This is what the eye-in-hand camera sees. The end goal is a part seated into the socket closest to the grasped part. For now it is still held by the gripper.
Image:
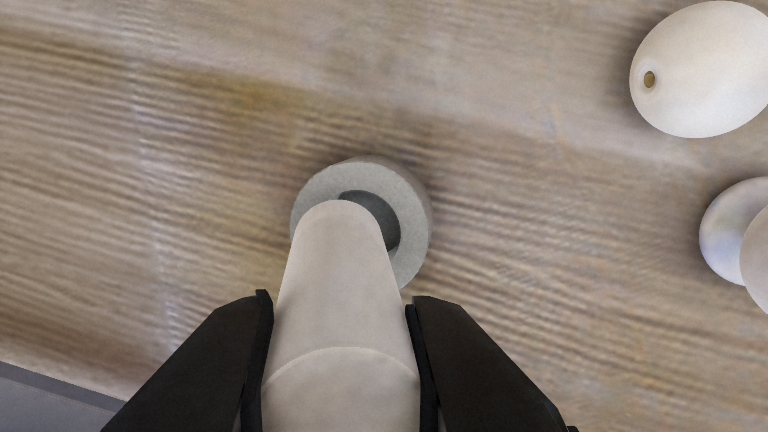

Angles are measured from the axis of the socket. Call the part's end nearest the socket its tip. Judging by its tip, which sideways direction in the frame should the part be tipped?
Right

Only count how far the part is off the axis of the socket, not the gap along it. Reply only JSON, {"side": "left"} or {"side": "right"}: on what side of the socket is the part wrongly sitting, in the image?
{"side": "left"}

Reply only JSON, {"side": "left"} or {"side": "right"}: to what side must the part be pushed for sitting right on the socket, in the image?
{"side": "right"}

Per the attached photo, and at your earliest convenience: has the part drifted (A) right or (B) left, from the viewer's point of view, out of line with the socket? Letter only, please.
B

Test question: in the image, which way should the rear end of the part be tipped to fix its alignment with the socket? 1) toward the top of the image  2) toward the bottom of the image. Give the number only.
1

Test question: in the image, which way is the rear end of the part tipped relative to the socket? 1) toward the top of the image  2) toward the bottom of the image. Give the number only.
2

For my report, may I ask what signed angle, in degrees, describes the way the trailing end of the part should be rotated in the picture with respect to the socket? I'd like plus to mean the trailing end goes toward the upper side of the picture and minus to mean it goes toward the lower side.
+5°
